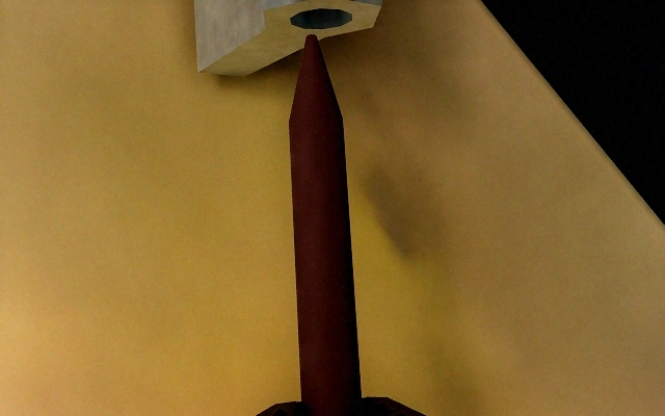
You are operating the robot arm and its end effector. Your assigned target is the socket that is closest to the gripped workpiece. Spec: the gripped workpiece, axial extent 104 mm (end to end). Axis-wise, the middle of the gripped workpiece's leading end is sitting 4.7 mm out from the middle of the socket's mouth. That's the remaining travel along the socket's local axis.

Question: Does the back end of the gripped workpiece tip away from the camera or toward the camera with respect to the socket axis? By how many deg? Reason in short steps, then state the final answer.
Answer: If it were straight, the gripped workpiece would be seen about 73° from end-on
It's seen about 61° from end-on
Its back end leans 73 - 61 = 12° toward the camera, so its leading end points away from the camera
=> 12 degrees toward
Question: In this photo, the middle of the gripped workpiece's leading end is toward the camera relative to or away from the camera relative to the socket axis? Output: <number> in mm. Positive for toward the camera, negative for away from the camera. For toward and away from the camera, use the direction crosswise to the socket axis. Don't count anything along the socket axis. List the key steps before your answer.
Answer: Leading end at [311, 37], socket at [321, 19]
Gap along the axis ≈ 4.7 mm
Pushed straight in, it lands at [309, 12]
Its miss has a component of 8.1 px toward the camera
Scale that way ≈ 1.76 px/mm
Offset = 8.1 / 1.76 = 4.6 mm
=> 4.6
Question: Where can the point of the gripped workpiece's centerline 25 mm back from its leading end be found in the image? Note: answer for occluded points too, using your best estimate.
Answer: [318, 166]
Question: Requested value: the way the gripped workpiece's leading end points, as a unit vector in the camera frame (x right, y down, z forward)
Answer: [-0.06, -0.97, 0.25]
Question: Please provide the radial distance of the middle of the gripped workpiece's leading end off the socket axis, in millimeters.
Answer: 5.0
